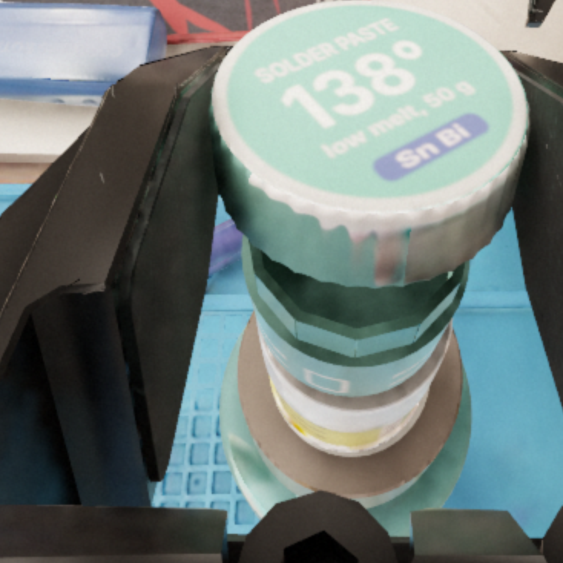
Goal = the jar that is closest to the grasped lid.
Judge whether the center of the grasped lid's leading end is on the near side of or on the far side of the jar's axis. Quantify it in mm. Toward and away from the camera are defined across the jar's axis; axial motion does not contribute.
far side, 2 mm
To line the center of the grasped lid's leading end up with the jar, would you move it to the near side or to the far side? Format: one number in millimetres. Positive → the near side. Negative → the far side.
2
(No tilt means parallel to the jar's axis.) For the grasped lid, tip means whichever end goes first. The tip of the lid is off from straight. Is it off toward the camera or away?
toward
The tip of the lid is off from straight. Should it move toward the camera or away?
away
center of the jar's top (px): (358, 219)
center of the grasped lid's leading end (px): (364, 158)
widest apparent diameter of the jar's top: 228 px
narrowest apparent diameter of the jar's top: 214 px
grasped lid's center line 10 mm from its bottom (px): (368, 100)
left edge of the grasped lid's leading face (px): (218, 143)
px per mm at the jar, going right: 7.0
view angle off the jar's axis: 23°
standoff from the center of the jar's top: 15 mm
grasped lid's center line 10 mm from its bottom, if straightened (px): (368, 117)
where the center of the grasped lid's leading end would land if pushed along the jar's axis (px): (359, 208)
